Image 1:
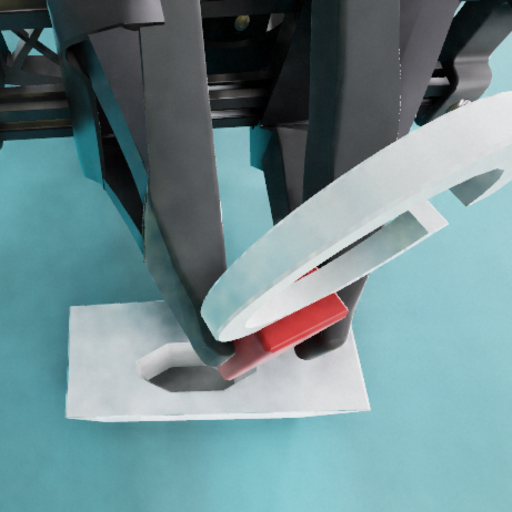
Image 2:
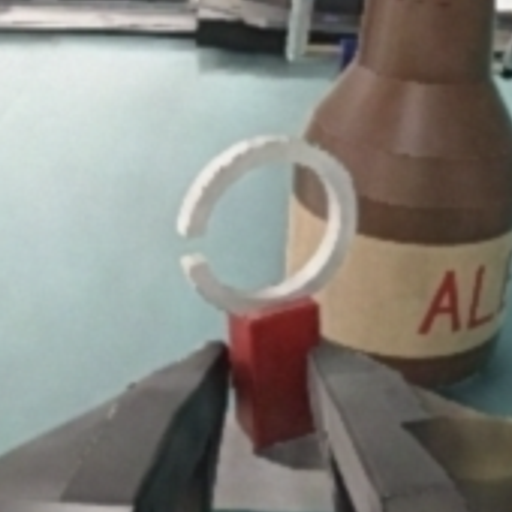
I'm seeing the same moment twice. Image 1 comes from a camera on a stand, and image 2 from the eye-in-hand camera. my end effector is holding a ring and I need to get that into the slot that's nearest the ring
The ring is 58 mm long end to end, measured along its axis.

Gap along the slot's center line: 7.7 mm
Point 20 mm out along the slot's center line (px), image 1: [198, 347]
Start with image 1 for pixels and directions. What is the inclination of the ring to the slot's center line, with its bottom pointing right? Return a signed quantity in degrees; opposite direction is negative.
-5
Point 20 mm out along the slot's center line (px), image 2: [334, 369]
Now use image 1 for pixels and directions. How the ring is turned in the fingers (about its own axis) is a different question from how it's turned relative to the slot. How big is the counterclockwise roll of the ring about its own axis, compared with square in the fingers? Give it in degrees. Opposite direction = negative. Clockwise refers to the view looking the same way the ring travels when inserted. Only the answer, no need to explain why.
24
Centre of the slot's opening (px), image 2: [325, 451]
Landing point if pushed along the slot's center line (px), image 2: [276, 458]
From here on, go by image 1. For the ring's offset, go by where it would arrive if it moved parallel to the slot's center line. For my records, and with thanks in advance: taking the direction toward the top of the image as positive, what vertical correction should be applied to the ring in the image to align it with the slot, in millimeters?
-2.8 mm
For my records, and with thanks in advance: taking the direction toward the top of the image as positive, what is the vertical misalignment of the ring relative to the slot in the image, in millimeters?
+2.8 mm
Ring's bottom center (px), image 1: [239, 346]
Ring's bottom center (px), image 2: [278, 427]
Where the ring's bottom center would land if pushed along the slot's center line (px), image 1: [234, 354]
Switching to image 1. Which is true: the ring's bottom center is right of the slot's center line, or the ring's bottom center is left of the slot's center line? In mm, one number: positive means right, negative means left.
9.6
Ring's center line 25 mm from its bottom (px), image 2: [273, 316]
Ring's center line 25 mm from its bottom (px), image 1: [281, 308]
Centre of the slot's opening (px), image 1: [194, 366]
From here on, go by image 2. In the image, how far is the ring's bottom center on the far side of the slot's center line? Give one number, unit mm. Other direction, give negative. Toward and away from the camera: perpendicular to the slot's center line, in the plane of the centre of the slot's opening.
-3.4
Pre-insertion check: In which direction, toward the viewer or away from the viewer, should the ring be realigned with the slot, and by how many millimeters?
Away from the viewer, 3.4 mm
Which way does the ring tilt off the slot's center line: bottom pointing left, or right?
Right
